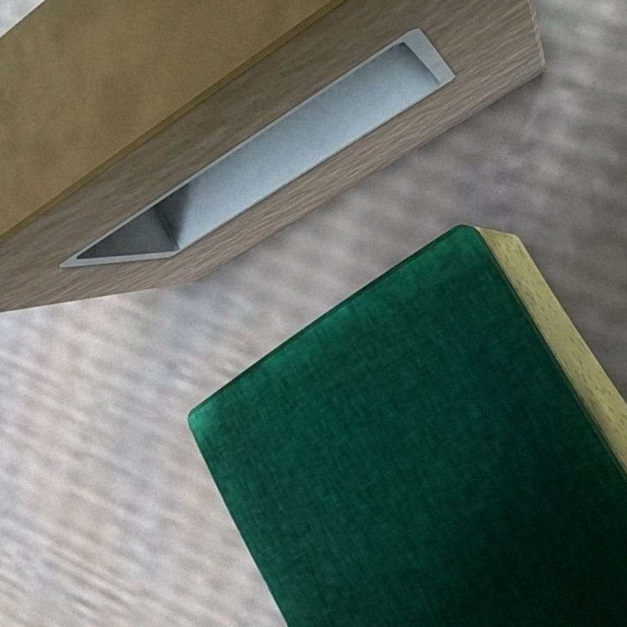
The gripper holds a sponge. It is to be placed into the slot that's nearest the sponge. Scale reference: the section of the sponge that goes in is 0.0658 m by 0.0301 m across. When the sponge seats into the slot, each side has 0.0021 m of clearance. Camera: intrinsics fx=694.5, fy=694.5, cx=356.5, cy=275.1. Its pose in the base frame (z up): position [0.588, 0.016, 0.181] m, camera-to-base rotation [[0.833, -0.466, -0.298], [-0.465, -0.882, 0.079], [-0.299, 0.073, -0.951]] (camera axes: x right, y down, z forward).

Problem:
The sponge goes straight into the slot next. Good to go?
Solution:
No. Swing the sponge's back end 11° further from the camera, pivoting on its leading end. Turn it 7° clockwise, as seen from its back end. Move the sponge 1.6 mm nearer to the camera. Then guide it straight in.

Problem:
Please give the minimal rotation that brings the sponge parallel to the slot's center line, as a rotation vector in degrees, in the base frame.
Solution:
[10, 0, -5]

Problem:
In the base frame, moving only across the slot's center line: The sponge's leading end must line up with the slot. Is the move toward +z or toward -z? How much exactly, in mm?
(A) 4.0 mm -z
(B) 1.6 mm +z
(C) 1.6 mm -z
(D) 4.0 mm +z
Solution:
B

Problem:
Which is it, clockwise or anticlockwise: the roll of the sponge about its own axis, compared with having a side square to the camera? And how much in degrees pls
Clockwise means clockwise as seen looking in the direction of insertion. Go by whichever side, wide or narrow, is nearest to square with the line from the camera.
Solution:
27° anticlockwise

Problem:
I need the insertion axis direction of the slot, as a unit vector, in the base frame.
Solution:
[0.00, 1.00, 0.00]
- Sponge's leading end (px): [346, 321]
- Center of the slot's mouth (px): [265, 167]
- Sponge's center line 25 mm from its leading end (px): [412, 441]
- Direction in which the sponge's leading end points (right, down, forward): [-0.47, -0.84, 0.26]
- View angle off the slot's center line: 74°
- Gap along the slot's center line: 32.8 mm
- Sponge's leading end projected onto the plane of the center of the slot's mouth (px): [267, 169]
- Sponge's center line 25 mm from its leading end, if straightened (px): [409, 440]
